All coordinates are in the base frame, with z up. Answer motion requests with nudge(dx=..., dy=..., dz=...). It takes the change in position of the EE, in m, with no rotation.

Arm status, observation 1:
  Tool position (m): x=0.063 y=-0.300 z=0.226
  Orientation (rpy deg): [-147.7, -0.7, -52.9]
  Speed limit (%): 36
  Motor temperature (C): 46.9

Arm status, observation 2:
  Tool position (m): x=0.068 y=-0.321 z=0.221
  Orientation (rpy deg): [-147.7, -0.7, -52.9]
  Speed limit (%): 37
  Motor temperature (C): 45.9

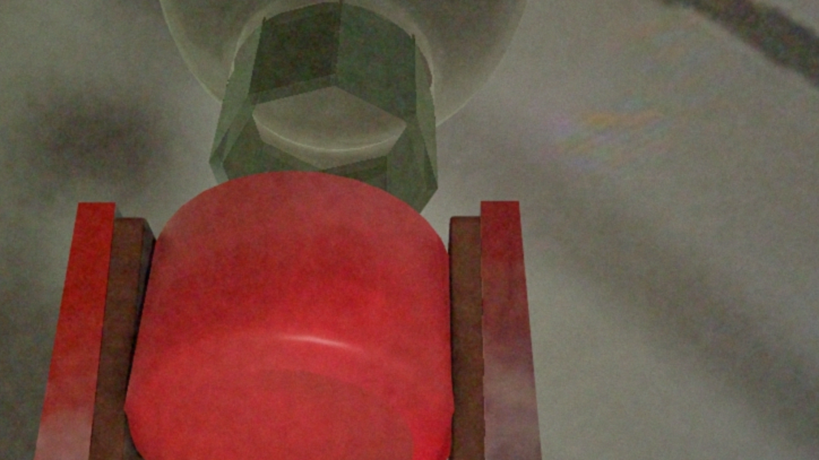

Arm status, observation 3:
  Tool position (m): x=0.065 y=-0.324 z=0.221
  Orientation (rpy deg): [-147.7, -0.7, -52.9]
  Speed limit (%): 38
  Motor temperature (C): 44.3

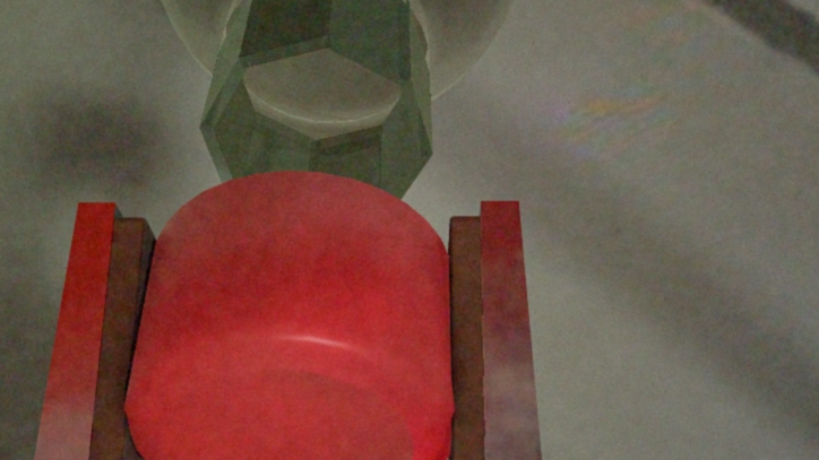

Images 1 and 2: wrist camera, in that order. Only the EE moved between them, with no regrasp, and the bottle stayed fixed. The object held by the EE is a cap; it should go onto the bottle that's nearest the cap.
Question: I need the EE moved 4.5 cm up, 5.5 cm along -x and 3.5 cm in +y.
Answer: nudge(dx=-0.055, dy=0.035, dz=0.045)

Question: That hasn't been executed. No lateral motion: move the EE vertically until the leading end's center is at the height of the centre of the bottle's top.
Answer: nudge(dx=0.000, dy=0.000, dz=-0.013)

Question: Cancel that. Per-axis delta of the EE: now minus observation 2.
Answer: x=-0.003 y=-0.003 z=0.000
